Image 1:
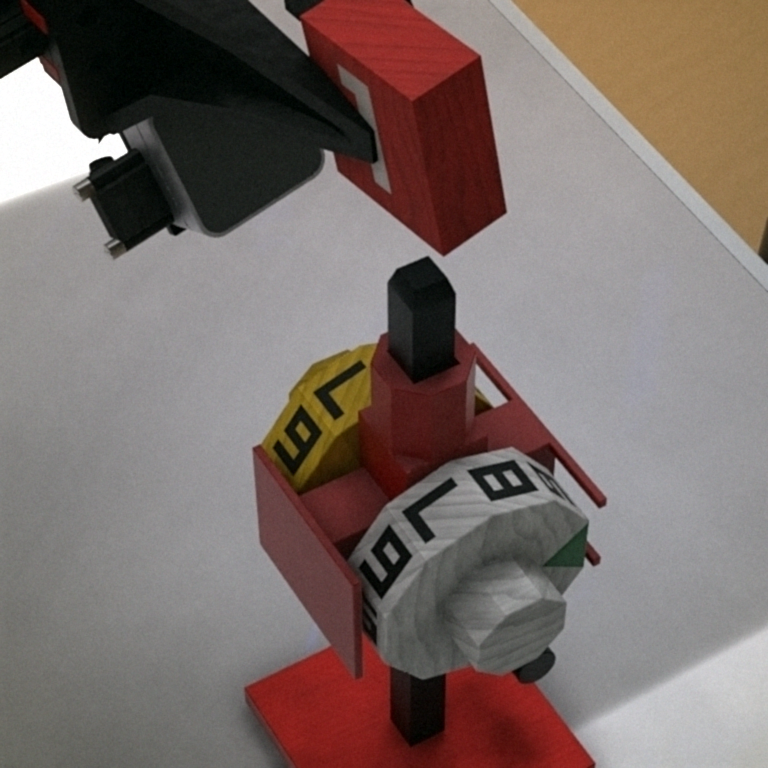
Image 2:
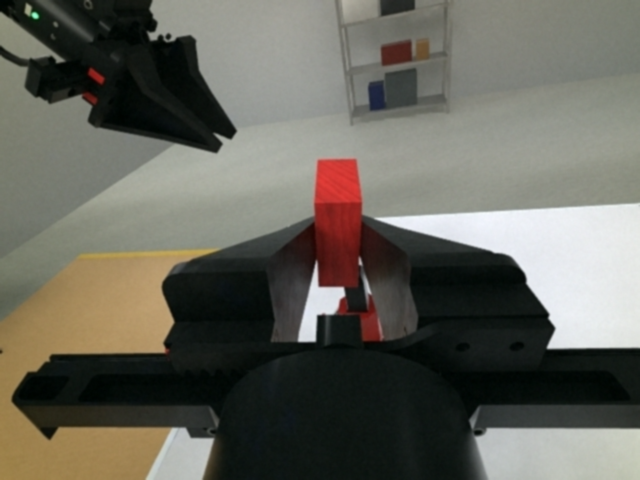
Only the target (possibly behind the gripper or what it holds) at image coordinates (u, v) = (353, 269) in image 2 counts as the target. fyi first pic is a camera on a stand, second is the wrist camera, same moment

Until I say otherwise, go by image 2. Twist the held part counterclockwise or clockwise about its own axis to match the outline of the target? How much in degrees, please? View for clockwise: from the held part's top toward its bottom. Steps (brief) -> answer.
Across its bottom, its midline runs from (319, 260) to (355, 259)
Matched to the target, that would run from (320, 257) to (355, 262)
So it's rolled about 13° counterclockwise
So: clockwise, 13 deg

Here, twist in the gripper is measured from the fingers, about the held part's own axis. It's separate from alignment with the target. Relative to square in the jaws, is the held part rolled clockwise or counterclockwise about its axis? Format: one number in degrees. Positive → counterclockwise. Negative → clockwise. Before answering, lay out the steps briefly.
Across its bottom, its midline runs from (319, 260) to (355, 259)
Square in the fingers, that would run from (319, 260) to (355, 259)
So it's rolled about 0°
So: 0

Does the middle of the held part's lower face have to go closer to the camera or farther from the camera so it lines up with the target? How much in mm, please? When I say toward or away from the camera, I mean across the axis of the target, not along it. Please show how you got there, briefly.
Image 2: bottom at (337, 260), target at (353, 269)
Image 1: bottom at (421, 192), target at (421, 273)
Let g be the gap along the axis, d the offset away from image 2's camera, and s the offset to the right in image 2
s ≈ -7.6 mm
In image 2 it looks 6.1 mm out along the axis: 0.77 g + 0.64 d + 0.02 s = 6.1
In image 1 it looks 18.7 mm out along the axis: 0.71 g - 0.51 d - 0.49 s = 18.7
Solving: g = 15.1 mm, d = -8.4 mm
So: farther, 8.4 mm

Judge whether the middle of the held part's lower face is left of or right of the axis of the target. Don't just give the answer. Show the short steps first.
Bottom at (337, 260), target at (353, 269)
Gap along the axis ≈ 15.1 mm
Pushed straight on, it lands at (341, 281)
Its miss has a component of 13.6 px left
Scale that way ≈ 1.78 px/mm
Offset = 13.6 / 1.78 = 7.6 mm
So: left

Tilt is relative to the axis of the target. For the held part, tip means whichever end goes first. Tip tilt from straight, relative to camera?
4° away from the camera.

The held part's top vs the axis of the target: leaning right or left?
right

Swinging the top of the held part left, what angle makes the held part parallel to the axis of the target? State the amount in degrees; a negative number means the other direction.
8
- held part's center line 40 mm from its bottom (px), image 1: (394, 62)
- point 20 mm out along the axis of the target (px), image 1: (422, 210)
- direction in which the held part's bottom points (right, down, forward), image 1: [0.16, 0.63, 0.76]
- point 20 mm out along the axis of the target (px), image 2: (348, 241)
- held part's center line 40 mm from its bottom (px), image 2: (337, 194)
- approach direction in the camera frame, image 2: [0.18, 0.81, 0.55]
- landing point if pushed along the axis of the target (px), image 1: (420, 239)
